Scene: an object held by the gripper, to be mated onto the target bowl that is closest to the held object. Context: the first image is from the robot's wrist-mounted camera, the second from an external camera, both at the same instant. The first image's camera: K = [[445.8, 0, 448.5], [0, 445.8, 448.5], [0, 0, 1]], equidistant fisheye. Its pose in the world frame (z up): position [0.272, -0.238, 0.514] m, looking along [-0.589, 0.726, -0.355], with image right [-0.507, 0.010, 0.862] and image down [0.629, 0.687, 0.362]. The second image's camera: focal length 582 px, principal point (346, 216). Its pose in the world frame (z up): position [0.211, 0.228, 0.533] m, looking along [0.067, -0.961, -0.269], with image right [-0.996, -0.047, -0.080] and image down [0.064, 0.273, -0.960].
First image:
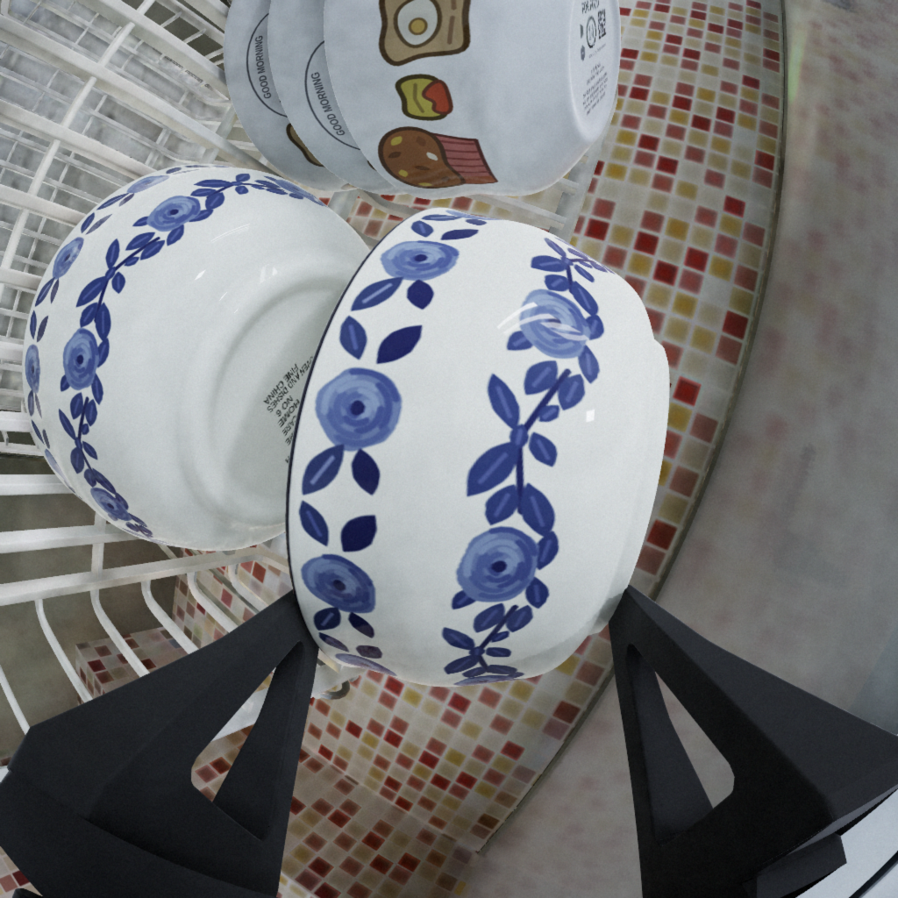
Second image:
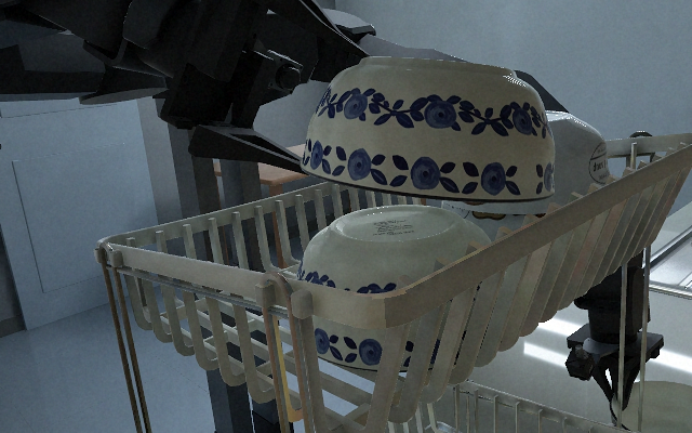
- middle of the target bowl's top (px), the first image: (310, 402)
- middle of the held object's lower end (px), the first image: (431, 444)
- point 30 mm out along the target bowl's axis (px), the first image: (384, 434)
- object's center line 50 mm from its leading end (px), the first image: (577, 477)
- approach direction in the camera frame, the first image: [-0.86, -0.36, 0.36]
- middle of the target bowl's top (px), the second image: (395, 221)
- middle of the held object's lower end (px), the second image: (423, 177)
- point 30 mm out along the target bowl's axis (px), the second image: (392, 178)
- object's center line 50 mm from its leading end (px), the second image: (433, 96)
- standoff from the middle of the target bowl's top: 33 mm
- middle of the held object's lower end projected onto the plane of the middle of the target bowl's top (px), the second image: (426, 228)
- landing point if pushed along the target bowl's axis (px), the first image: (356, 413)

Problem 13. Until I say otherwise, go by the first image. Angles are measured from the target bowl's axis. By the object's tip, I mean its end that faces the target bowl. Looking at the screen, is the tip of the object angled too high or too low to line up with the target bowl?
Too low

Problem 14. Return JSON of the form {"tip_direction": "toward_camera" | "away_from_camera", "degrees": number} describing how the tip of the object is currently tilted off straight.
{"tip_direction": "toward_camera", "degrees": 3}

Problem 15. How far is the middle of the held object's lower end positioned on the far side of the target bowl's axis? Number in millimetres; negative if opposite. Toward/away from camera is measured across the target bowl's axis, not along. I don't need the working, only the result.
27

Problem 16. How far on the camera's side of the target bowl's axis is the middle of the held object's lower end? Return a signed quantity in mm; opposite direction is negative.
-27

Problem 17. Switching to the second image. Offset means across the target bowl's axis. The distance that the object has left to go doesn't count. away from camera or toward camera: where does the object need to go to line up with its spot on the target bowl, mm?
away from camera, 19 mm
